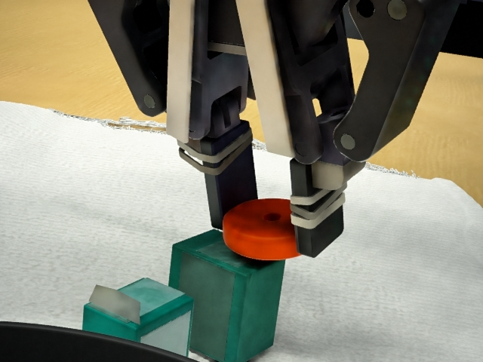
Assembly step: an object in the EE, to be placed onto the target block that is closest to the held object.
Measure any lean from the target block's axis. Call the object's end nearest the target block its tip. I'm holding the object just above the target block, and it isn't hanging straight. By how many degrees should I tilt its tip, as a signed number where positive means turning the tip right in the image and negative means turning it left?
-8°
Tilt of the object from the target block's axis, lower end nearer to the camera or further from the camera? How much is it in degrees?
Further, 5°
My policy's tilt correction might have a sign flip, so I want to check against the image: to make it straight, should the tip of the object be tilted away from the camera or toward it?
The tip should be tilted toward the camera.
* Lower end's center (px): x=272, y=239
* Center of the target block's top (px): x=230, y=247
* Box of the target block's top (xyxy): [172, 225, 287, 272]
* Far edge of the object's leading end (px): x=273, y=218
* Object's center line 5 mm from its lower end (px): x=272, y=227
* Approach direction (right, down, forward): [-0.12, 0.94, 0.32]
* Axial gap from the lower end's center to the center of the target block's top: 5 mm
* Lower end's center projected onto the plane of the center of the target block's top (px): x=270, y=252
